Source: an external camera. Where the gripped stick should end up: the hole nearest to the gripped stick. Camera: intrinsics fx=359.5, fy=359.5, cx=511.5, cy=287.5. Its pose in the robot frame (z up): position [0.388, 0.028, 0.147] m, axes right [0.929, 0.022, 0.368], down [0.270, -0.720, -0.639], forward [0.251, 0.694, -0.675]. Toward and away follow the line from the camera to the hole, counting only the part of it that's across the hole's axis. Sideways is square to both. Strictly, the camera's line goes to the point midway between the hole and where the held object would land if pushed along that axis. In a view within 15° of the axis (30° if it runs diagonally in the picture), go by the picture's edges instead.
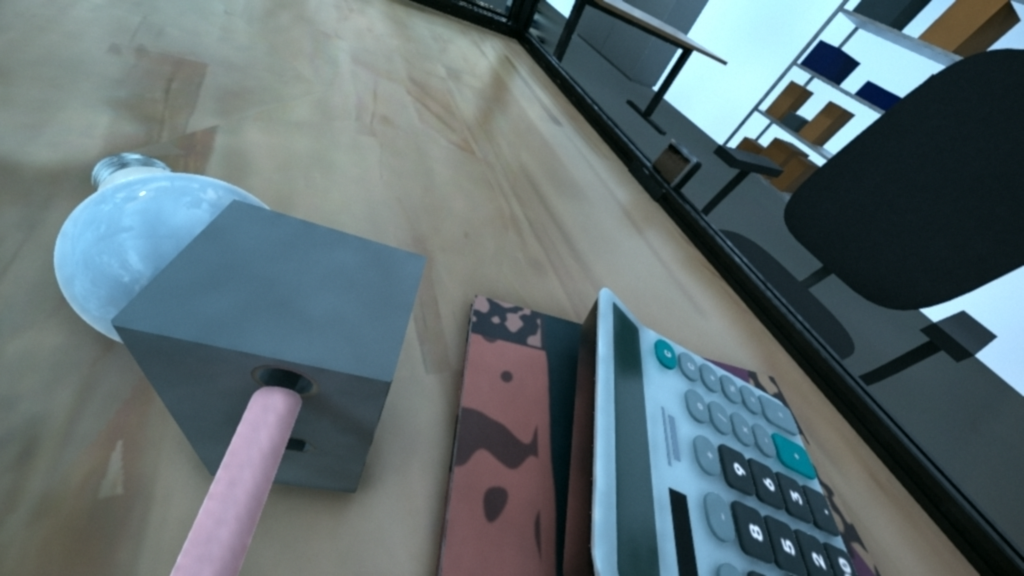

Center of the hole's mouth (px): [286, 381]
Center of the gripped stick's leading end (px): [281, 390]
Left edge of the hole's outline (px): [257, 373]
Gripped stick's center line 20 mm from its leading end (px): [228, 518]
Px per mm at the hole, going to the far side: 2.4
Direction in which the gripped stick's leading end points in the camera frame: [0.06, -0.83, 0.55]
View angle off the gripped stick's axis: 77.1°
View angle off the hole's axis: 66.0°
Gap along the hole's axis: 1.6 mm
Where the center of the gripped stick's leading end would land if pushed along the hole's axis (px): [285, 382]
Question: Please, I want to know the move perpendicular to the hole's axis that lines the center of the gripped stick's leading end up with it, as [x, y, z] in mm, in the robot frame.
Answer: [0.1, 0.0, 0.4]
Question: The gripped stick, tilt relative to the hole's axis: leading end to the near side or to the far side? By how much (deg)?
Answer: Near side, 9.9°
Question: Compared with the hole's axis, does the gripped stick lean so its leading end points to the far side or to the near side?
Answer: Near side
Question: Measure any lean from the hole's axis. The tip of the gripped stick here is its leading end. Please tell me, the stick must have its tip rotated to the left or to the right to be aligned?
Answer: To the right.
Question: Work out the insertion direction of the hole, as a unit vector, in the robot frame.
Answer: [0.00, 1.00, 0.00]
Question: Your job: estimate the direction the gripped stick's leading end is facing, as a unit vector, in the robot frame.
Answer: [-0.03, 0.98, 0.18]
